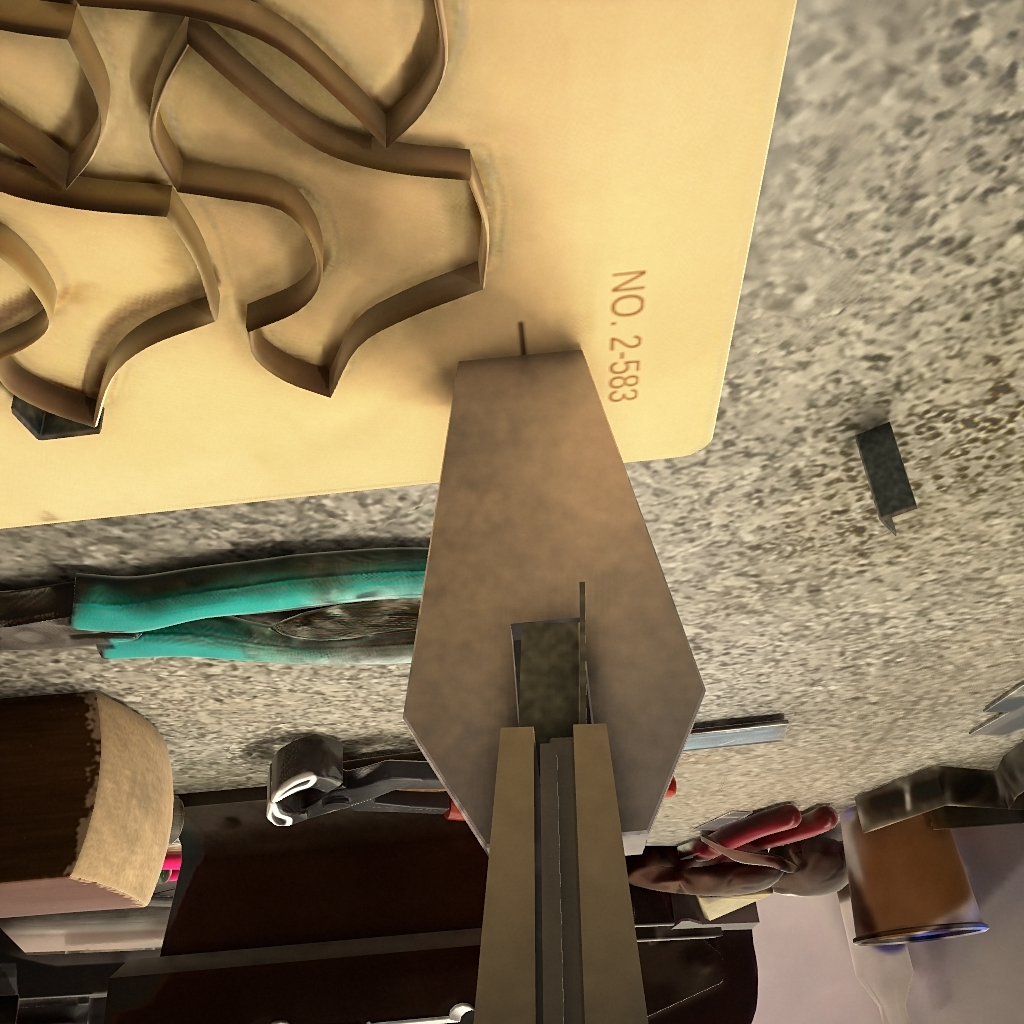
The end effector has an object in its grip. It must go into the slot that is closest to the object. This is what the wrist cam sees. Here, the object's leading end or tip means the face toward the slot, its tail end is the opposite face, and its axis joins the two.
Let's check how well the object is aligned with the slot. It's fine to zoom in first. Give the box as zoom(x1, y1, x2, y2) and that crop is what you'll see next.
zoom(390, 600, 760, 970)
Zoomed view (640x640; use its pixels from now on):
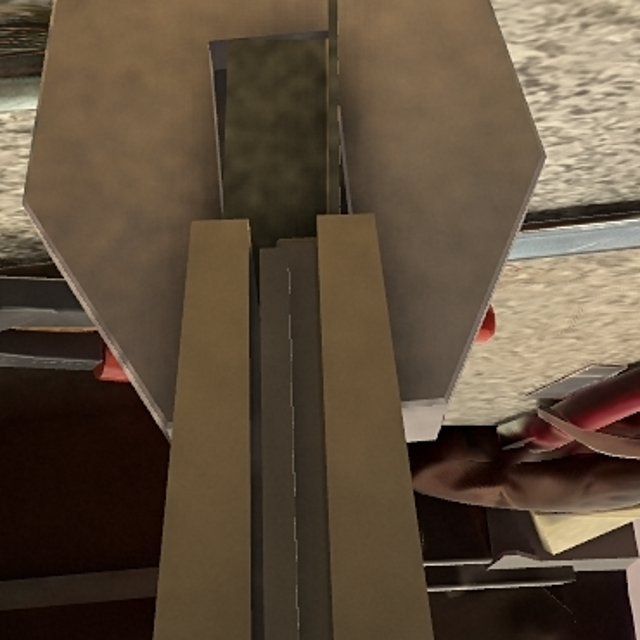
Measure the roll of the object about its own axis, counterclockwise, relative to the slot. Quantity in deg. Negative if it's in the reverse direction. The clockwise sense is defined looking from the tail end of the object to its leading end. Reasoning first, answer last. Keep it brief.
Across its leading end, its midline runs from [224, 176] to [339, 176]
Matched to the slot, that would run from [224, 181] to [339, 171]
So it's rolled about 6° clockwise
Answer: -6
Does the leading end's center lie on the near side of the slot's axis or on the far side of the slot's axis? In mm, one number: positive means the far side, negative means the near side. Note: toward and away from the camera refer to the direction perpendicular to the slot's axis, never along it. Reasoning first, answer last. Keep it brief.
Leading end at [281, 176], slot at [283, 178]
Gap along the axis ≈ 7.5 mm
Pushed straight in, it lands at [283, 203]
Its miss has a component of 25.6 px to the near side
Scale that way ≈ 11.4 px/mm
Offset = 25.6 / 11.4 = 2.2 mm
Answer: -2.2
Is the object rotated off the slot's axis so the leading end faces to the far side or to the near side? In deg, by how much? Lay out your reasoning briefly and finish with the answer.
If it were straight, the object would be seen about 18° from end-on
It's seen about 26° from end-on
Its tail end leans 26 - 18 = 8° to the far side, so its leading end points to the near side
Answer: near side, 8°
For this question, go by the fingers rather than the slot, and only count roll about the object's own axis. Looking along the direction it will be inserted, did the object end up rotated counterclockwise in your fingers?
No
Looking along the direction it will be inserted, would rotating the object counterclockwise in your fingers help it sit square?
Yes
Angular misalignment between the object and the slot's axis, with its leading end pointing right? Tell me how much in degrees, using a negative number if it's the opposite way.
0
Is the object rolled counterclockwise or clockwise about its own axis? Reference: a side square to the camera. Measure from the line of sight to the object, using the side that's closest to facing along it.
clockwise
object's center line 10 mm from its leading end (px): [277, 118]
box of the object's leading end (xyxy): [219, 43, 341, 325]
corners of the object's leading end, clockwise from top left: [228, 43], [338, 43], [341, 325], [219, 323]
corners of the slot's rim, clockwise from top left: [208, 41], [330, 29], [365, 328], [231, 340]
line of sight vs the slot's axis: 18°
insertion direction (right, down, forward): [0.06, 0.48, 0.87]
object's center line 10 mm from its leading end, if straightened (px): [278, 135]
